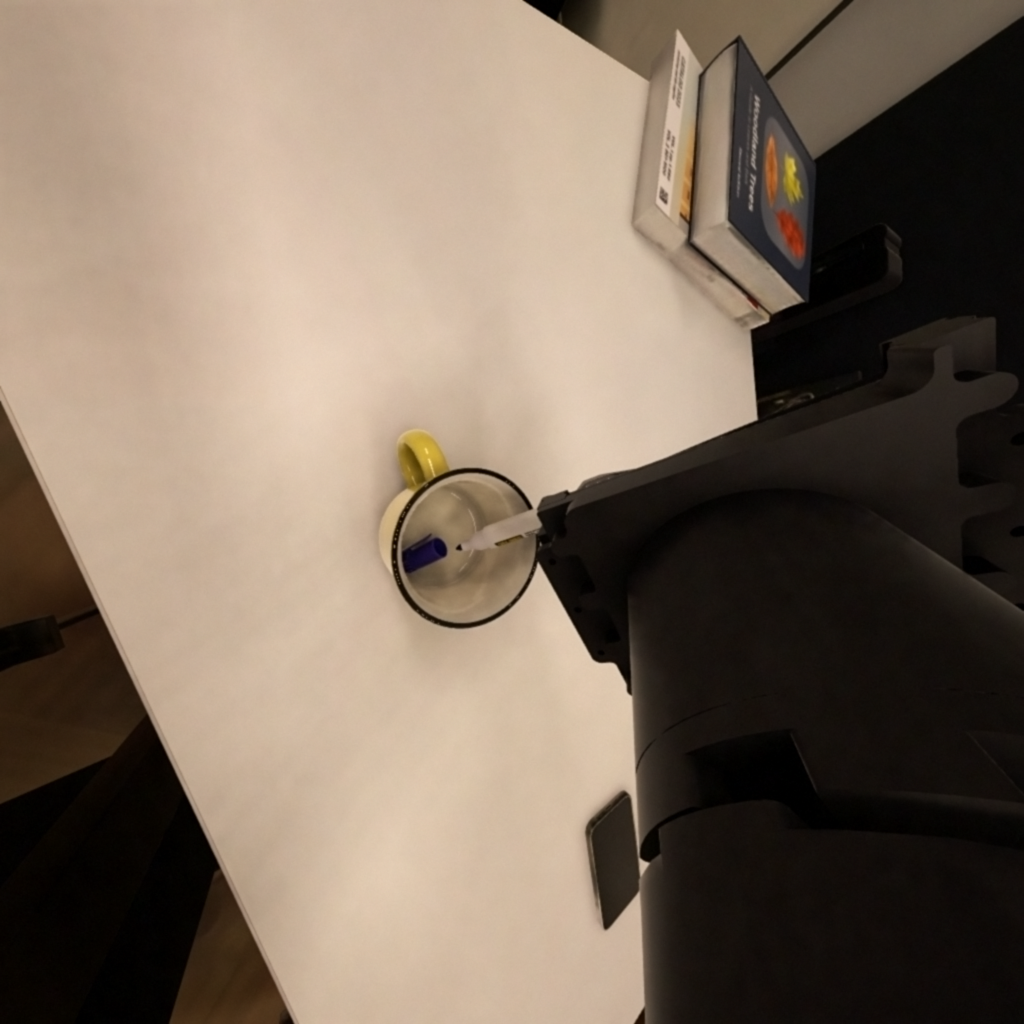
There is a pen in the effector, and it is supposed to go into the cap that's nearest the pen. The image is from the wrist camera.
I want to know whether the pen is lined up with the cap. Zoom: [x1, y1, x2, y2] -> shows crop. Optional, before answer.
[410, 520, 510, 620]
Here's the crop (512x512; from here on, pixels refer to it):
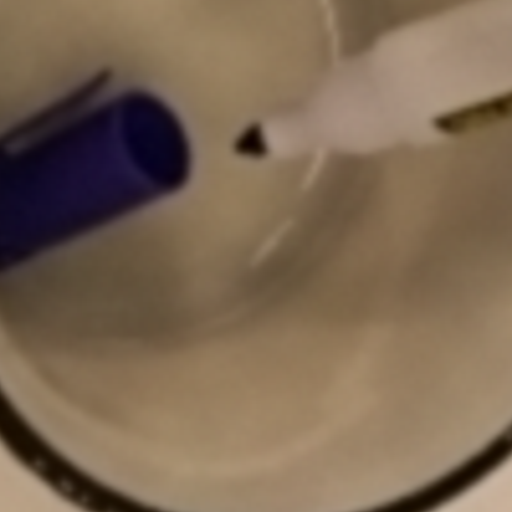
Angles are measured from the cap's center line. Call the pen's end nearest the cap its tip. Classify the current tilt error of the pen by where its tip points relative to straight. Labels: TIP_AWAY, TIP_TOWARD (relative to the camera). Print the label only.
TIP_AWAY
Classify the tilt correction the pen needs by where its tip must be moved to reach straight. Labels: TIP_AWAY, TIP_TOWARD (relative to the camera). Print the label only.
TIP_TOWARD
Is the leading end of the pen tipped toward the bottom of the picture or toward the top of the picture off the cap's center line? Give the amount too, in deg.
6° up
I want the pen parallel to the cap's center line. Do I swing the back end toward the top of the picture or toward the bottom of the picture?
up
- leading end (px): (236, 148)
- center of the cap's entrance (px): (154, 140)
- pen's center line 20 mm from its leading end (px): (352, 107)
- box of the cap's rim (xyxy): [120, 96, 187, 184]
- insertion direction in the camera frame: [-0.83, 0.42, 0.37]
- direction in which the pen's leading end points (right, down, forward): [-0.84, 0.32, 0.43]
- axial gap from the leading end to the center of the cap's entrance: 11 mm
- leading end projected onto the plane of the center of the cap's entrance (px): (173, 179)
